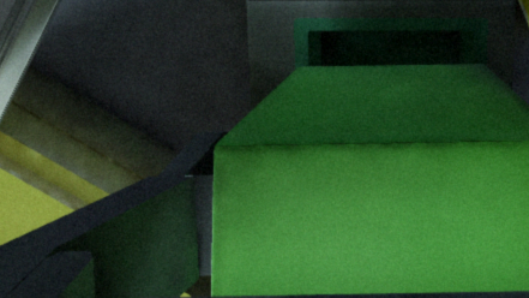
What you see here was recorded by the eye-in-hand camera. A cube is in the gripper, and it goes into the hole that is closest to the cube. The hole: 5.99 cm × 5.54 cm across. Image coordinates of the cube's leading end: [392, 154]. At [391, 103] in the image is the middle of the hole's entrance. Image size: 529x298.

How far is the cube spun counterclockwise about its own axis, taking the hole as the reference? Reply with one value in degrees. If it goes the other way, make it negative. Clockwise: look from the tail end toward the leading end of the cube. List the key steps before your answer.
Across its leading end, its midline runs from [296, 155] to [486, 152]
Matched to the hole, that would run from [296, 154] to [486, 153]
So it's rolled about 1° counterclockwise
=> 1
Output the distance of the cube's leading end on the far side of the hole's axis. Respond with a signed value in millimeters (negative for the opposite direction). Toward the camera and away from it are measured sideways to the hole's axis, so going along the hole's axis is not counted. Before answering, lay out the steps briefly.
Leading end at [392, 154], hole at [391, 103]
Gap along the axis ≈ 24.4 mm
Pushed straight in, it lands at [391, 113]
Its miss has a component of 9.6 px away from the camera
Scale that way ≈ 2.56 px/mm
Offset = 9.6 / 2.56 = 3.8 mm
=> 3.8
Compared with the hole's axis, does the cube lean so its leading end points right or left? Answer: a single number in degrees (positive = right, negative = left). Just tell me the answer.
0
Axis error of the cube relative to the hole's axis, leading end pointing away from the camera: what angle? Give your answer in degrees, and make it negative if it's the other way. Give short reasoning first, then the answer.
If it were straight, the cube would be seen about 34° from end-on
It's seen about 22° from end-on
Its tail end leans 34 - 22 = 12° towards the camera, so its leading end points away from the camera
=> 12
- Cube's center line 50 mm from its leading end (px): [393, 267]
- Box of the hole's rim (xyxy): [307, 30, 474, 173]
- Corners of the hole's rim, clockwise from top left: [307, 30], [474, 30], [470, 172], [311, 173]
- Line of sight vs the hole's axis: 28°
